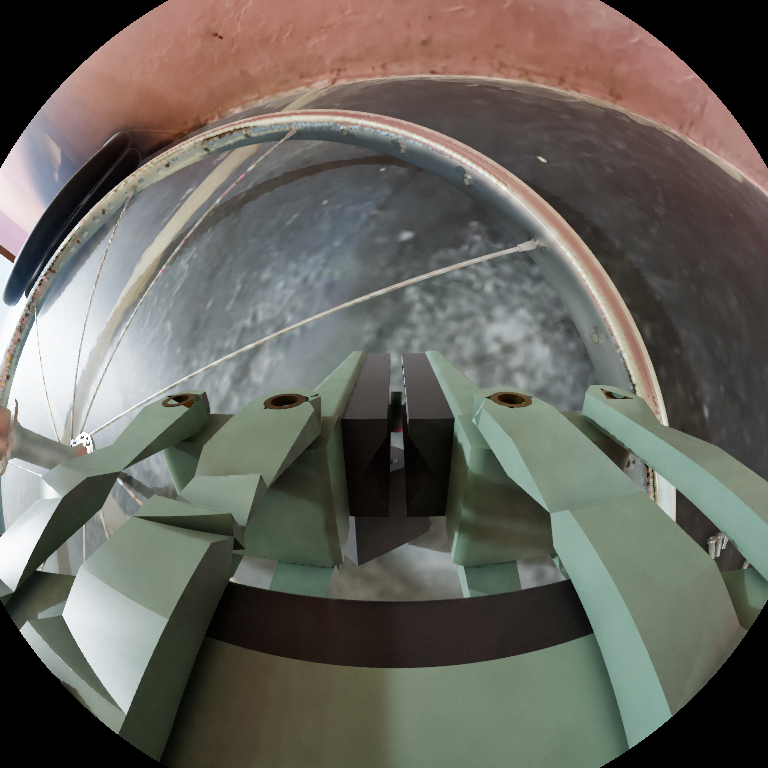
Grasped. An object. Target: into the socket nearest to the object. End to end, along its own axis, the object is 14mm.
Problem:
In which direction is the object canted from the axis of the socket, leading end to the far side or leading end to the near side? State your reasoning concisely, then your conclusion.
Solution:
If it were straight, the object would be seen about 75° from end-on
It's seen about 82° from end-on
Its tail end leans 82 - 75 = 7° to the far side, so its leading end points to the near side
So: Near side
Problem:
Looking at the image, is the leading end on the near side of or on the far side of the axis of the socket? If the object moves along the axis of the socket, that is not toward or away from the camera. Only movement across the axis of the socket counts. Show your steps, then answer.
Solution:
Leading end at [396, 432], socket at [386, 460]
Gap along the axis ≈ 7.7 mm
Pushed straight in, it lands at [396, 453]
Its miss has a component of 6.7 px to the far side
Scale that way ≈ 1.0 px/mm
Offset = 6.7 / 1.0 = 6.7 mm
So: Far side
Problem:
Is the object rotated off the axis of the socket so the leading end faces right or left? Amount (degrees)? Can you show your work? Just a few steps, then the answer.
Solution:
Leading end at [396, 432]
10 mm back along its center line: [396, 402]
If it were straight, that would be at [395, 402]
The difference has a component of 0.5 px right
At about 3.04 px/mm, that's 0.5 / 3.04 = 0.2 mm
Its tail end leans asin(0.2 / 10) = 1° that way, so its leading end points left
So: 1 degree left
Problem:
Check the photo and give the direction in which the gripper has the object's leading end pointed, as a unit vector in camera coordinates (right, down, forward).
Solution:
[0.00, 1.00, -0.02]
